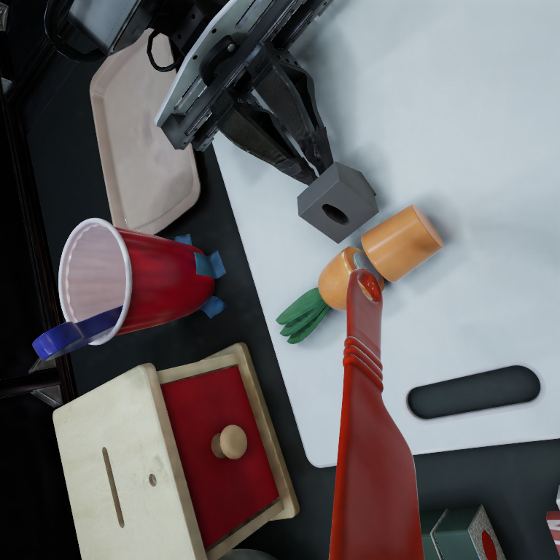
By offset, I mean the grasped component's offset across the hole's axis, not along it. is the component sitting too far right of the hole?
yes
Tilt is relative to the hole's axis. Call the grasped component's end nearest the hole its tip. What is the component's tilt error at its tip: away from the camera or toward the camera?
The tip is off by 15° away from the camera.
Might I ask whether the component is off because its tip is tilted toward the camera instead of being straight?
No
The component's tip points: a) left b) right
b
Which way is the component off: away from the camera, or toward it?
toward
